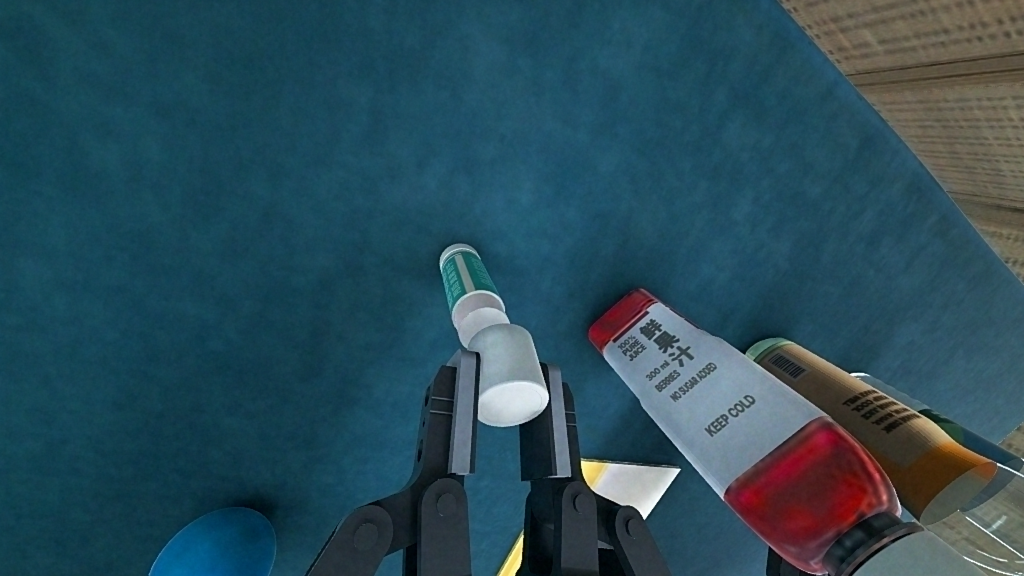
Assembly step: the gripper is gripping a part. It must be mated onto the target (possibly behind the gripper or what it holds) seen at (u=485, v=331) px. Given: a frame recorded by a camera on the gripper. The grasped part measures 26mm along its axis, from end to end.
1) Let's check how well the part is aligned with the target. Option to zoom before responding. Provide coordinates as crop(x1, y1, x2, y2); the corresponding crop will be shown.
crop(380, 270, 570, 460)
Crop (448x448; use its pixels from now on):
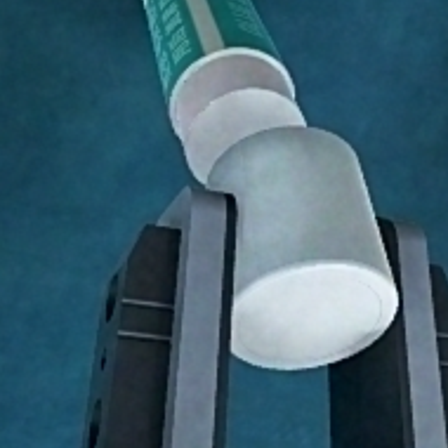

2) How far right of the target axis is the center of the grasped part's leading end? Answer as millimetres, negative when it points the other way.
+3.4

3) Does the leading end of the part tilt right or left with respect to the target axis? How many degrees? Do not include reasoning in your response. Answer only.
right, 8°

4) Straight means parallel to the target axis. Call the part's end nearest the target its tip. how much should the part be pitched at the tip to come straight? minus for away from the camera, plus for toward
-12°

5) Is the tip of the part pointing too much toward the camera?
Yes

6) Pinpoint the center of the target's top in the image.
(247, 144)

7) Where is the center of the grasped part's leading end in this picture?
(283, 181)

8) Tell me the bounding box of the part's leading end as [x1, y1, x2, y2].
[205, 125, 358, 231]

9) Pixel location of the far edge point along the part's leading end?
(303, 226)

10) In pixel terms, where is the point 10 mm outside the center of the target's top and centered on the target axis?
(258, 175)

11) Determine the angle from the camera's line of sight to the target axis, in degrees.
33°

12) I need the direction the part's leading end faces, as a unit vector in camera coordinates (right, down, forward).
[-0.17, -0.62, 0.77]

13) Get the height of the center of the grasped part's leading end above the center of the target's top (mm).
14.3 mm

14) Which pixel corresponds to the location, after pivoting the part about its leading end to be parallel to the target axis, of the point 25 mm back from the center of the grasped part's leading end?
(325, 283)

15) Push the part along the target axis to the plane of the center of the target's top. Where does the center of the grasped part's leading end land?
(265, 136)

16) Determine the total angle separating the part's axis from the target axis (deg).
14°
